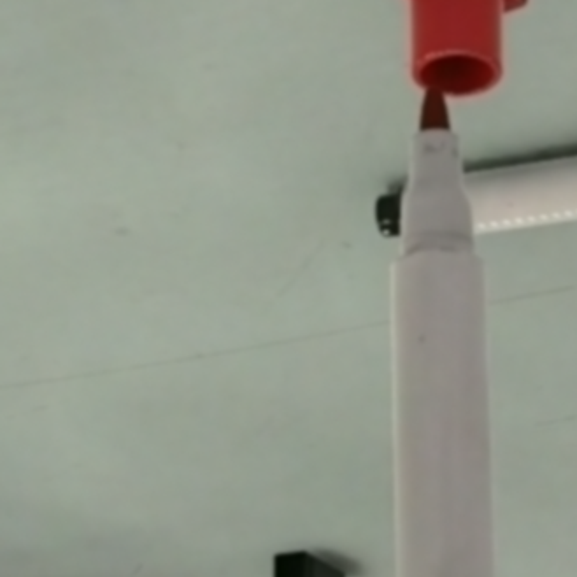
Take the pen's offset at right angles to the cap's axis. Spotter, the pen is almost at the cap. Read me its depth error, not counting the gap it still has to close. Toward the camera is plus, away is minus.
+1.8 mm

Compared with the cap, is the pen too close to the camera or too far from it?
Too close

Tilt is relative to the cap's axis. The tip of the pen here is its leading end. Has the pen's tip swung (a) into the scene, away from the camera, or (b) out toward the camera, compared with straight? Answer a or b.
b

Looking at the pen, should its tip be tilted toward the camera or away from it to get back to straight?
away

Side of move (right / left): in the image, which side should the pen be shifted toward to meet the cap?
Right

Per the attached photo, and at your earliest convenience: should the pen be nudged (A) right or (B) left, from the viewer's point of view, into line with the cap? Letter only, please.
A
